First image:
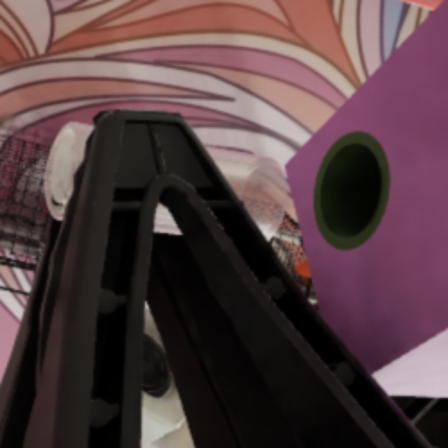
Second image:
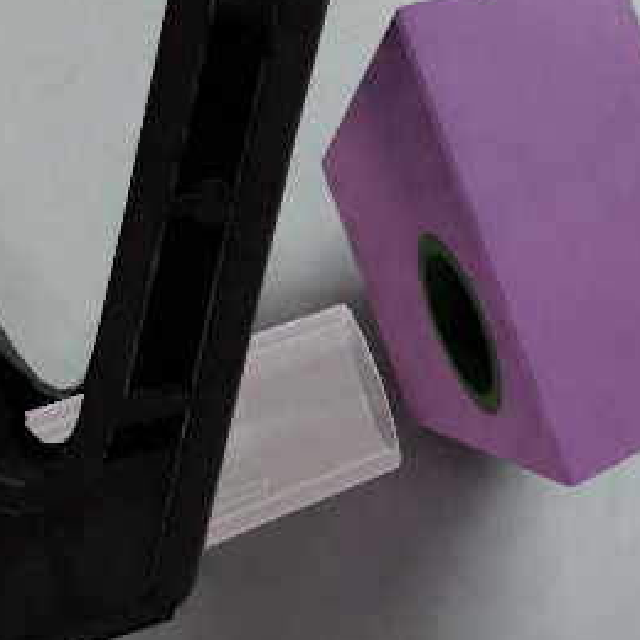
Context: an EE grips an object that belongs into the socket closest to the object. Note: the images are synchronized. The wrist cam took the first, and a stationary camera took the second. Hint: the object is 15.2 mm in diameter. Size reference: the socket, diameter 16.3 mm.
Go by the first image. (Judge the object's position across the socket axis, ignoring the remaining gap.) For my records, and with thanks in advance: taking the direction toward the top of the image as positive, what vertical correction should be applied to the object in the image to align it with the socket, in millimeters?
+4.2 mm
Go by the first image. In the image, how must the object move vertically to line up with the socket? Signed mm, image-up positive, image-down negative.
+4.2 mm
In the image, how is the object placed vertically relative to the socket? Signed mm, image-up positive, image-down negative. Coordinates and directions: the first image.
-4.2 mm
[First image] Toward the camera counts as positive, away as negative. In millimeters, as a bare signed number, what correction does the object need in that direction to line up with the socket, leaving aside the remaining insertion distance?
7.8
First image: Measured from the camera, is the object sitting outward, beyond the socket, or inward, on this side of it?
Outward
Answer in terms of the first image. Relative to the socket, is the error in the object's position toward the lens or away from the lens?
Away from the lens
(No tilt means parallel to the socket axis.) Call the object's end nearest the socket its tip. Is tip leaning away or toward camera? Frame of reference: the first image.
away
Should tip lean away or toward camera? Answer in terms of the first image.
toward
